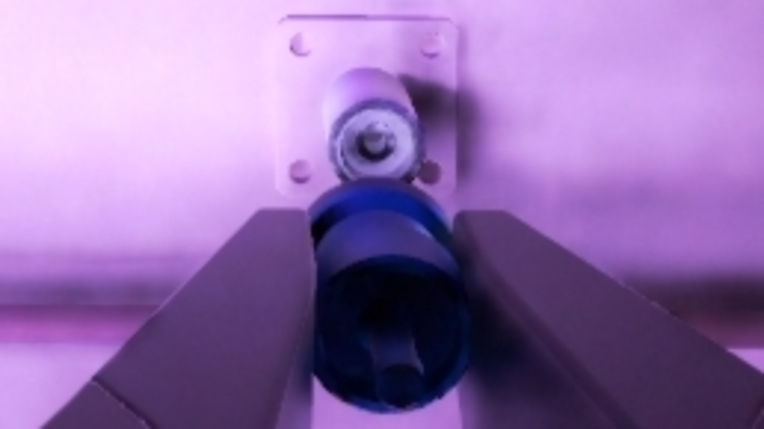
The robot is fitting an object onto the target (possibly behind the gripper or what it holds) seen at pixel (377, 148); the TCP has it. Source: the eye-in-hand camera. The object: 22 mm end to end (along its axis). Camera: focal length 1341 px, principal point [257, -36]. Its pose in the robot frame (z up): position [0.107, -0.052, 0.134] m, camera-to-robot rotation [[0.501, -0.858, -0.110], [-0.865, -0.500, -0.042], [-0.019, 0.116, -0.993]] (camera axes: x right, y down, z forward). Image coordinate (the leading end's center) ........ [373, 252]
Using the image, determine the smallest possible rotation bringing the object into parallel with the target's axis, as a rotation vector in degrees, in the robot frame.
[-4, 4, 0]

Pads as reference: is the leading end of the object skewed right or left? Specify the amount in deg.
0°

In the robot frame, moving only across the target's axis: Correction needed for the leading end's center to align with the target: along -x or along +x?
+x

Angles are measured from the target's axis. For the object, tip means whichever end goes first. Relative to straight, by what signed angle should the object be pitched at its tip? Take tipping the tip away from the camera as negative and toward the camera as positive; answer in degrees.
-6°

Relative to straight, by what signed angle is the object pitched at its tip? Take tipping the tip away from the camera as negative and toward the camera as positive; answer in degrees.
+6°

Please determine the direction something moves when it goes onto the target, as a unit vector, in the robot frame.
[0.00, 0.00, -1.00]

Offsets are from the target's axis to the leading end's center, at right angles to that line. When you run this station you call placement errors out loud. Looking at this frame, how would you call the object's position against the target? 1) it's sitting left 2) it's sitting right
1

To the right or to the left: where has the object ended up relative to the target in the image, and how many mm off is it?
To the left, 2.3 mm

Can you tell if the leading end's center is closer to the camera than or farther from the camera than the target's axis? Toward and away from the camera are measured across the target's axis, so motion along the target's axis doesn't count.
Farther

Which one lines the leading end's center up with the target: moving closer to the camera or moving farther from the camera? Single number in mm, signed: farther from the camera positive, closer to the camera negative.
-7.8
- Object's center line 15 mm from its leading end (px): [390, 339]
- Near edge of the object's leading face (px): [355, 176]
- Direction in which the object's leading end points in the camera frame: [0.00, -0.21, 0.98]
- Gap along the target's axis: 2.5 mm
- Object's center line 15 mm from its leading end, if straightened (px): [387, 320]
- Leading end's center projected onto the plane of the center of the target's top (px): [371, 242]
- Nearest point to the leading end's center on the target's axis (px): [379, 156]
